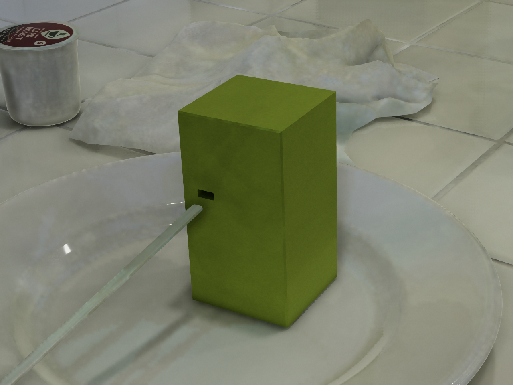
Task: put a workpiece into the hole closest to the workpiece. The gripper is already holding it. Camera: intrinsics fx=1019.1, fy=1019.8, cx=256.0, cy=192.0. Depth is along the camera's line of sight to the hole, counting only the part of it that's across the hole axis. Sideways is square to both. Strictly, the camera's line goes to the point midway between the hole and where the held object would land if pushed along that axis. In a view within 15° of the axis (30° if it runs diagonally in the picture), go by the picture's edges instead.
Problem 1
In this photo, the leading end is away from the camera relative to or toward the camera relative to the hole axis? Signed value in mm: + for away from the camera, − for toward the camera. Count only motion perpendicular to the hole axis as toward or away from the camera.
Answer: 2
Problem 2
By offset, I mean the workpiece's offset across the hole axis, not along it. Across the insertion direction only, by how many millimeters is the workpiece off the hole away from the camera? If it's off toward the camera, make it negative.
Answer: +2 mm
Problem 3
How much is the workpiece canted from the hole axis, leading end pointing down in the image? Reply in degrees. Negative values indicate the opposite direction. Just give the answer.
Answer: -5
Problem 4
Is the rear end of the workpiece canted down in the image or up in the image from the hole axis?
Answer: Down
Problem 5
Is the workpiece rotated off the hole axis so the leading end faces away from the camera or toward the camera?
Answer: Toward
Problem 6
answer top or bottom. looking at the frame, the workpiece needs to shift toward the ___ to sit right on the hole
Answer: top
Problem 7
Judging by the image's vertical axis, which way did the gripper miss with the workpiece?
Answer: Down
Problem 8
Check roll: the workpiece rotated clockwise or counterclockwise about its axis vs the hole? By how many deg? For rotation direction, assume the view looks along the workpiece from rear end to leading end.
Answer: 6° counterclockwise
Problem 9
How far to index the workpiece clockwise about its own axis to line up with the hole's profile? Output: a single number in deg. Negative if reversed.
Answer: 6
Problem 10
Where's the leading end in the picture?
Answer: x=198, y=206
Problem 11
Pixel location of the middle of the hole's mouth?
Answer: x=205, y=194
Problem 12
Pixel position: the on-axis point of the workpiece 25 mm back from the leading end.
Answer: x=151, y=249
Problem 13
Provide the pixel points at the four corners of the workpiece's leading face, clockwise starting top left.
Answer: x=193, y=203, x=202, y=206, x=203, y=209, x=194, y=206
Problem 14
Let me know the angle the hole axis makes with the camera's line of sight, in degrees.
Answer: 43
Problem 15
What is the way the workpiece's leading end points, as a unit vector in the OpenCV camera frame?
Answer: [0.61, -0.57, 0.55]
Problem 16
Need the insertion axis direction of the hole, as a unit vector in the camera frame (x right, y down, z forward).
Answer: [0.51, -0.41, 0.76]
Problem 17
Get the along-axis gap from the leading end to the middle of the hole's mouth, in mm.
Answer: 4
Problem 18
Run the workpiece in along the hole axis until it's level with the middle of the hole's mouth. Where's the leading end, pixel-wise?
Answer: x=204, y=201
